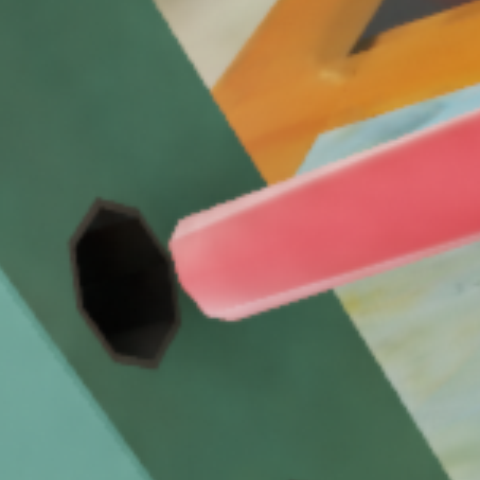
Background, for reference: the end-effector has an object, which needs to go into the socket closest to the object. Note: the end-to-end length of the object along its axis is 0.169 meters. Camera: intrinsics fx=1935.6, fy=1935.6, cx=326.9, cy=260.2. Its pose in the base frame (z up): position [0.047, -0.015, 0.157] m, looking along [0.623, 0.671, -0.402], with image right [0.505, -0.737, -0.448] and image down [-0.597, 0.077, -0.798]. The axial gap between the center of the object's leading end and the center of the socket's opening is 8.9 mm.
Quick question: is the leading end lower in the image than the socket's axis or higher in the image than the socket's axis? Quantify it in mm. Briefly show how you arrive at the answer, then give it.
Leading end at [202, 272], socket at [126, 284]
Gap along the axis ≈ 8.9 mm
Pushed straight in, it lands at [120, 294]
Its miss has a component of 8.3 px toward the bottom of the picture
Scale that way ≈ 11.38 px/mm
Offset = 8.3 / 11.38 = 0.7 mm
=> 0.7 mm lower

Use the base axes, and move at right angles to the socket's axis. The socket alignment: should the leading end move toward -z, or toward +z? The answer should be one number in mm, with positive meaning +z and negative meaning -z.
0.0

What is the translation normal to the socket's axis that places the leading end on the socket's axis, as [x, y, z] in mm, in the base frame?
[1.5, 0.4, 0.0]

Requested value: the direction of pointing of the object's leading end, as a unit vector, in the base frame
[-0.24, 0.96, -0.10]

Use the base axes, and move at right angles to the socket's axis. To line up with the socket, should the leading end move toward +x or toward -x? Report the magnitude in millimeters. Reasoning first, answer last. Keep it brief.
Move toward the bottom of the picture ≈ -0.7 mm, along [-0.44, -0.11, -0.89]
Move further from the camera ≈ 1.4 mm, along [0.87, 0.22, -0.45]
x: -0.7 × -0.44 + 1.4 × 0.87 = 1.5 mm
=> 1.5 mm +x

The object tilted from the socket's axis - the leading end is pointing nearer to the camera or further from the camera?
further

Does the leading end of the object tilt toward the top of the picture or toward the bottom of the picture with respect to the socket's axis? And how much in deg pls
5° down

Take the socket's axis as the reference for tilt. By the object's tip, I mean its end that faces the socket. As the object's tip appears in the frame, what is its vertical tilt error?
Tip tilted down

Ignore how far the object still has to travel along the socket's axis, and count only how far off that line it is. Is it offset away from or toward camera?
Toward

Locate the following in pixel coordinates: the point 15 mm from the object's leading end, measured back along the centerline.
[341, 217]

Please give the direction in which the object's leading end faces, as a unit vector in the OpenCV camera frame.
[-0.79, 0.30, 0.54]
